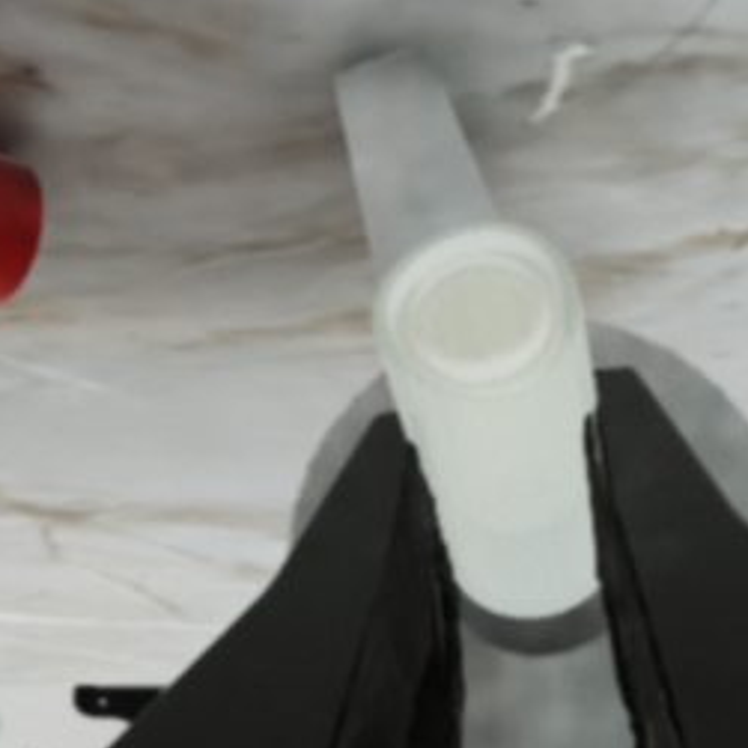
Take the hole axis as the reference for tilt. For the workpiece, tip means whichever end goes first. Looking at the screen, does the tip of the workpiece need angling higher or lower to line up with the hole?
Higher
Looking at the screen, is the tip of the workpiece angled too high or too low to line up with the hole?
Too low
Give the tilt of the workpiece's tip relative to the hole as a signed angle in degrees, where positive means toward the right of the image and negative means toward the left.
+3.4°
